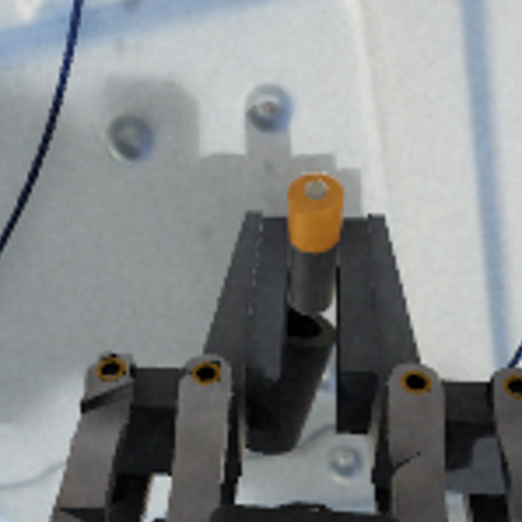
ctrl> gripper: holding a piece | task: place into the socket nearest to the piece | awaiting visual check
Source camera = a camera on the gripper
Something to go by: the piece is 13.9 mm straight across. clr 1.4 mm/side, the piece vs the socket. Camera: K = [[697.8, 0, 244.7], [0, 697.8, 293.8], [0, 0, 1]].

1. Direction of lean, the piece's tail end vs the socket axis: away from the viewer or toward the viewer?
toward
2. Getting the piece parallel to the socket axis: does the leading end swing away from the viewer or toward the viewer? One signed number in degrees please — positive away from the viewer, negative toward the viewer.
-35
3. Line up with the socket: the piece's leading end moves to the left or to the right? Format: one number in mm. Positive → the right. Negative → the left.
-2
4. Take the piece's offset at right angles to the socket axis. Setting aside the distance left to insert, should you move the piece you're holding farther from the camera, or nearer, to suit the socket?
Nearer
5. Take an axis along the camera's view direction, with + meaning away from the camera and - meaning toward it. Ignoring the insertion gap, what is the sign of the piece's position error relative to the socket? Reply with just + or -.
+
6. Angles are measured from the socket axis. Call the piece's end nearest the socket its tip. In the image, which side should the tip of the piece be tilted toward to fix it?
Left
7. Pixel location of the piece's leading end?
[311, 297]
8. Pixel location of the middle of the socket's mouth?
[294, 322]
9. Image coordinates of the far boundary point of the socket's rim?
[298, 311]
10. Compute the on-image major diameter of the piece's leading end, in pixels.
46 px
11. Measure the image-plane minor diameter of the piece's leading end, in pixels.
39 px
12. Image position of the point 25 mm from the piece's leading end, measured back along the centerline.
[313, 249]
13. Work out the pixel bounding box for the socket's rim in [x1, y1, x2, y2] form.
[266, 308, 321, 338]
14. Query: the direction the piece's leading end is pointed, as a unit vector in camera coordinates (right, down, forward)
[0.06, 0.54, 0.84]
